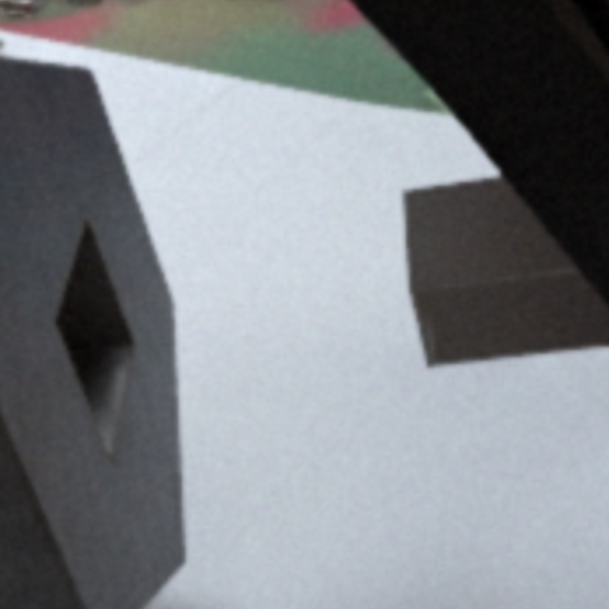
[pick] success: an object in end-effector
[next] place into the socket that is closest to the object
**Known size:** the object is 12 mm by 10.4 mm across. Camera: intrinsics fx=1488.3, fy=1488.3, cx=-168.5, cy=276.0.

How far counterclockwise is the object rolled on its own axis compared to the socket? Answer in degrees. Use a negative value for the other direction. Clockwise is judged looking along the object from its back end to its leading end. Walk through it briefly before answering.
Across its leading end, its midline runs from (411, 230) to (417, 328)
Matched to the socket, that would run from (413, 241) to (415, 317)
So it's rolled about 12° counterclockwise
Final answer: 12
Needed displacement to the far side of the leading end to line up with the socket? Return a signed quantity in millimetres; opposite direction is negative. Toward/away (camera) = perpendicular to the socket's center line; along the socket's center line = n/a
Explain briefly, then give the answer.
Leading end at (414, 278), socket at (97, 334)
Gap along the axis ≈ 28.1 mm
Pushed straight in, it lands at (110, 326)
Its miss has a component of 14.0 px to the far side
Scale that way ≈ 3.1 px/mm
Offset = 14.0 / 3.1 = 4.5 mm
Final answer: -4.5
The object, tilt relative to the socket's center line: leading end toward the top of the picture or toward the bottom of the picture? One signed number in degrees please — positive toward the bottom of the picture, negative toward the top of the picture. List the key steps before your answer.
Leading end at (414, 278)
10 mm back along its center line: (537, 261)
If it were straight, that would be at (536, 259)
The difference has a component of 2.6 px toward the bottom of the picture
At about 11.67 px/mm, that's 2.6 / 11.67 = 0.2 mm
Its back end leans asin(0.2 / 10) = 1° that way, so its leading end points toward the top of the picture
Final answer: -1
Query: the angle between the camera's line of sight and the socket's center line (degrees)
73°
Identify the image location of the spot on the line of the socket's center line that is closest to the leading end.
(409, 285)
